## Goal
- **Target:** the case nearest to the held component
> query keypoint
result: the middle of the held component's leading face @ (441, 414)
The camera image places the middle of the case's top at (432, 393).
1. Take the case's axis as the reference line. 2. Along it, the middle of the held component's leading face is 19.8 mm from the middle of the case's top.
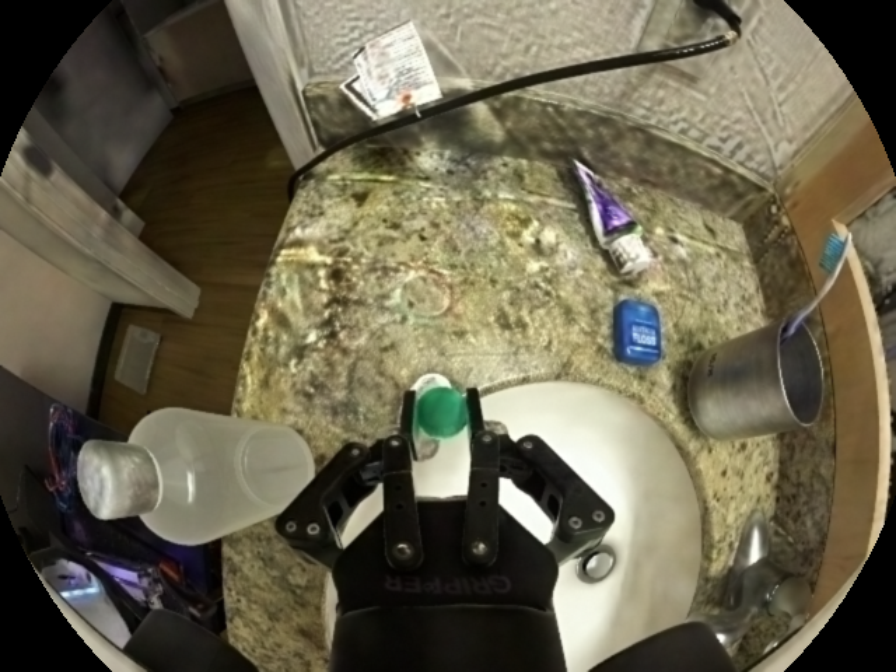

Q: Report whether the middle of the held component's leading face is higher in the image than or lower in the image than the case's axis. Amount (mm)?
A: lower, 15 mm
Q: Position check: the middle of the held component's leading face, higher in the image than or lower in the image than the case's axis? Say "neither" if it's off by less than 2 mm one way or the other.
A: lower
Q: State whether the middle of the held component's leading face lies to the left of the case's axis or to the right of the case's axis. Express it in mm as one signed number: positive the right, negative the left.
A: +6
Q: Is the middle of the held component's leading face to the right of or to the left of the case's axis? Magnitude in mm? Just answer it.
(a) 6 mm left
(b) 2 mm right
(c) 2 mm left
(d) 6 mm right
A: d
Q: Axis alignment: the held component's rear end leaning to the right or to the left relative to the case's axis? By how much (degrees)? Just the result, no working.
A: left, 0.6°
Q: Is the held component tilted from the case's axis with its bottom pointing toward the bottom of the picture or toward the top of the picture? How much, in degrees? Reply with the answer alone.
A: down, 8.2°
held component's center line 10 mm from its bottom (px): (441, 410)
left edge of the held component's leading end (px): (415, 413)
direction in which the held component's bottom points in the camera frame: [-0.01, 0.43, 0.90]
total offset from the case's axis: 16 mm
